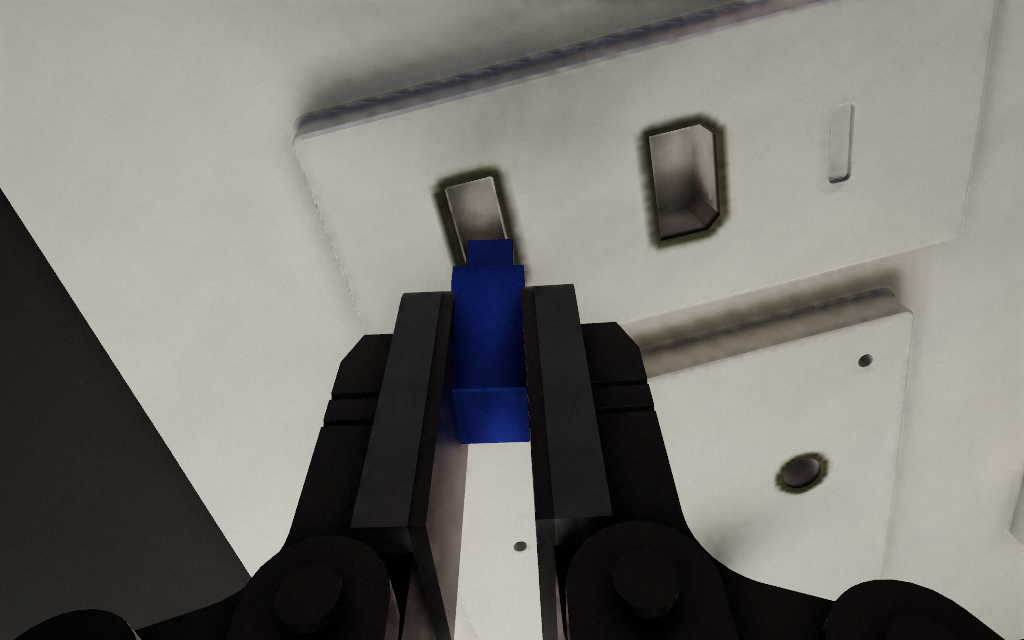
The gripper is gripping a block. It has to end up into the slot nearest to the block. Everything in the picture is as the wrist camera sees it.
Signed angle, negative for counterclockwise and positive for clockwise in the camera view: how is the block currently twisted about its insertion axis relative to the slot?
8°
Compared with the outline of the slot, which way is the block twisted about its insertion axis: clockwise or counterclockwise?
It's twisted clockwise.
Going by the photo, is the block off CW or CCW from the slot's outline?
It's off 8° CW.
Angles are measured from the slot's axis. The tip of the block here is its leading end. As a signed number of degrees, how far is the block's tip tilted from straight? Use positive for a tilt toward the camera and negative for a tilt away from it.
+6°
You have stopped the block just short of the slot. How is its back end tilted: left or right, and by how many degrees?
Left, 9°
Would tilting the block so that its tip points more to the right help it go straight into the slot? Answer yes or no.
no
